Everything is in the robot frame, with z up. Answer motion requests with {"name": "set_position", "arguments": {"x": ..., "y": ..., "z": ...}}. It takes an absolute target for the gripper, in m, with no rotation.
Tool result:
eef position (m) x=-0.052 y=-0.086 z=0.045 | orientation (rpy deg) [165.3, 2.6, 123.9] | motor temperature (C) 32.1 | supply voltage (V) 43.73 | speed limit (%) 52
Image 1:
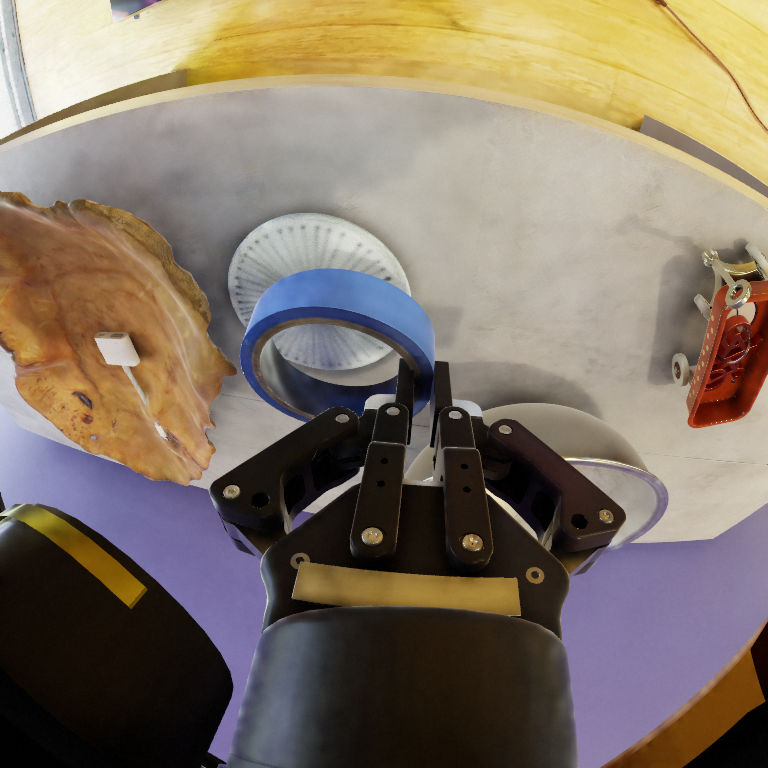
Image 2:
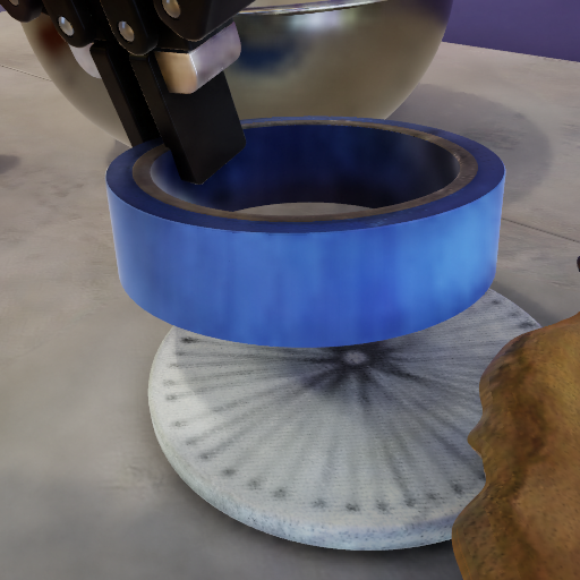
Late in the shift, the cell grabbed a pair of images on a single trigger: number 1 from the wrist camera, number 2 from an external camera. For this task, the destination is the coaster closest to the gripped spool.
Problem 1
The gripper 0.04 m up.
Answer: {"name": "set_position", "arguments": {"x": -0.052, "y": -0.086, "z": 0.085}}
